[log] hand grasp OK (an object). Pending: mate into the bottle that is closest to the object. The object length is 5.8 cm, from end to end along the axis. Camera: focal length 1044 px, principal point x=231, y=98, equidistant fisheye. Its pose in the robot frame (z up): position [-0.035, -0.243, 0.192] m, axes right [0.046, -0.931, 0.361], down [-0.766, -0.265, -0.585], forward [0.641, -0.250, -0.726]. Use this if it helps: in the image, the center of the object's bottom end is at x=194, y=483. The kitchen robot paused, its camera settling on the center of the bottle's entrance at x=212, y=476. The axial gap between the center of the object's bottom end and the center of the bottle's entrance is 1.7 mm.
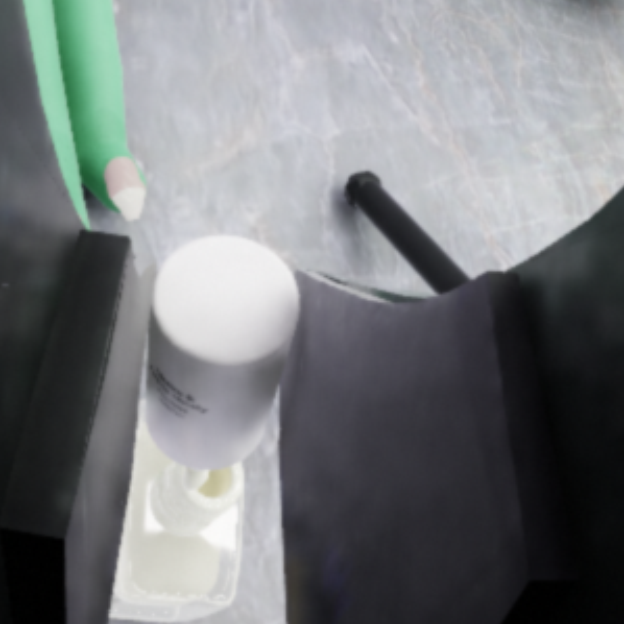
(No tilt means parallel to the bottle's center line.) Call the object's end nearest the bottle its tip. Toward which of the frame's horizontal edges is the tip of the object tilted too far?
Toward the bottom edge

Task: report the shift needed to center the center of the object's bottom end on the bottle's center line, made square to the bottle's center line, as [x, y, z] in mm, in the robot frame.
[2.3, -3.4, 0.0]

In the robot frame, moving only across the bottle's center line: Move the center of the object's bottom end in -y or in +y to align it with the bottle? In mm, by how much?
-y, 3.4 mm

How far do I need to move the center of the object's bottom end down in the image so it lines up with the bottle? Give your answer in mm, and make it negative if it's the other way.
-2.2

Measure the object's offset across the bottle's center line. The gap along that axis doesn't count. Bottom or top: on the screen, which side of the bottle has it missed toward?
bottom

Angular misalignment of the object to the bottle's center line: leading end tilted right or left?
Right

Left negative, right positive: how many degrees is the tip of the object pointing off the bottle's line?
16°

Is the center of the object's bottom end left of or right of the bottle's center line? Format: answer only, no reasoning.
Left

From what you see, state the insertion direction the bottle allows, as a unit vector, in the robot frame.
[0.00, 0.00, -1.00]
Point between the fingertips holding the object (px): x=225, y=252
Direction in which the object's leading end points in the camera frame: [-0.09, 0.65, 0.76]
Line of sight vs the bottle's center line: 27°
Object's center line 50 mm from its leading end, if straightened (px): x=344, y=355
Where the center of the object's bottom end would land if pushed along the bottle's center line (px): x=190, y=486
